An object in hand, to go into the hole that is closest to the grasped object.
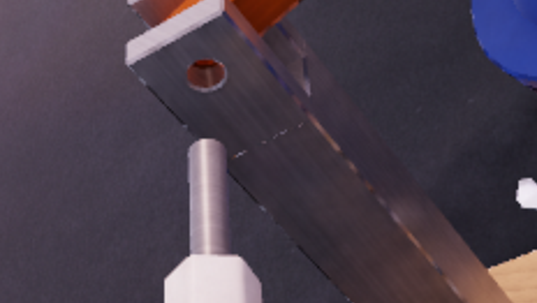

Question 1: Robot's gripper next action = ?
It's lined up and straight, so guide it straight in.
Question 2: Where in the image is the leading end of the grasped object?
(207, 148)
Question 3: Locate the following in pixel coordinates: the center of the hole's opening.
(205, 74)
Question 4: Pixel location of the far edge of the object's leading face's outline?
(207, 161)
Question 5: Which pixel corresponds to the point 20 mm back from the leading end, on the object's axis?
(210, 239)
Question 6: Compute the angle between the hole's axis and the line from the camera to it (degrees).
41
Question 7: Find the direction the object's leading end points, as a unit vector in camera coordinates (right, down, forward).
[0.04, -0.74, 0.67]
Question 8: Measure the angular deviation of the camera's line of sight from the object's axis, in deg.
44
